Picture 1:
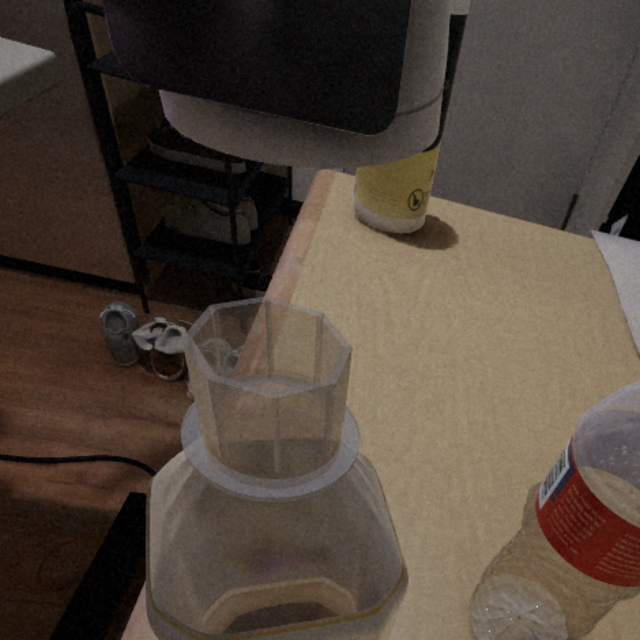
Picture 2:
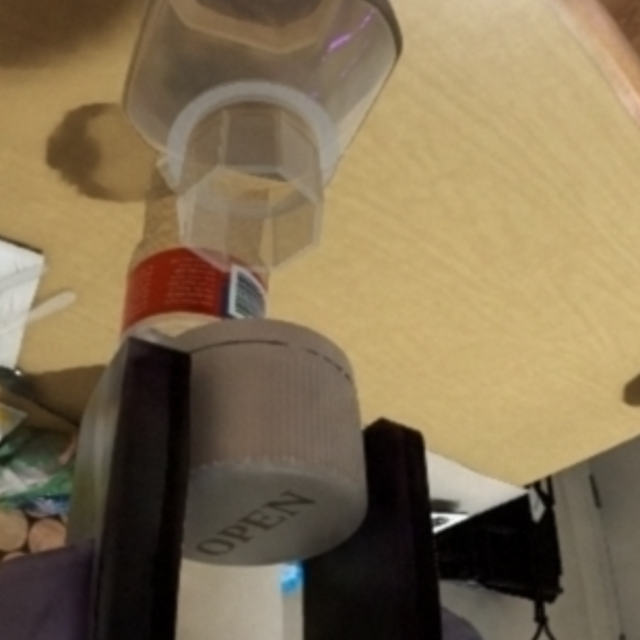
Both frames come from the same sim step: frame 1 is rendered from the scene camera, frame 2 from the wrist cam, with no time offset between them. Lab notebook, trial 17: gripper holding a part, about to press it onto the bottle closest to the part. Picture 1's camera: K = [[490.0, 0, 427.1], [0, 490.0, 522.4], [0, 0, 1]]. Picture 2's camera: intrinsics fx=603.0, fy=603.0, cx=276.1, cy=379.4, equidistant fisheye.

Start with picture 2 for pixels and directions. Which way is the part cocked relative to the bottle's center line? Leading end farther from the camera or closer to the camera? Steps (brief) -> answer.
Leading end at (247,392)
20 mm back along its center line: (251,518)
If it were straight, that would be at (244,524)
The difference has a component of 5.3 px closer to the camera
At about 2.65 px/mm, that's 5.3 / 2.65 = 2.0 mm
Its tail end leans asin(2.0 / 20) = 6° that way, so its leading end points farther from the camera
Final answer: farther
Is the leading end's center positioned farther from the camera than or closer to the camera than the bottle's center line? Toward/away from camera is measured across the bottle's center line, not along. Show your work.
Picture 2: leading end at (247,392), bottle at (250,223)
Picture 1: leading end at (307,114), bottle at (271,342)
Let g be the gap along the axis, d the offset away from picture 2's camera, and s the offset to the right in picture 2
s ≈ 0.2 mm
In picture 2 it looks 24.1 mm out along the axis: 0.67 g + 0.75 d = 24.1
In picture 1 it looks 5.2 mm across the axis (right is positive): 0.93 d - 0.38 s = 5.2
Solving: g = 29.6 mm, d = 5.7 mm
Final answer: farther
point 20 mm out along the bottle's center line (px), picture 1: (265,207)
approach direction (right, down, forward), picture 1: [-0.22, 0.57, 0.79]
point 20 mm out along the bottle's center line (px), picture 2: (248,315)
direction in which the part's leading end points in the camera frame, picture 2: [-0.06, -0.78, 0.63]
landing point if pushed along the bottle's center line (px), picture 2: (250,247)
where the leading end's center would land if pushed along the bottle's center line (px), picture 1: (303,335)
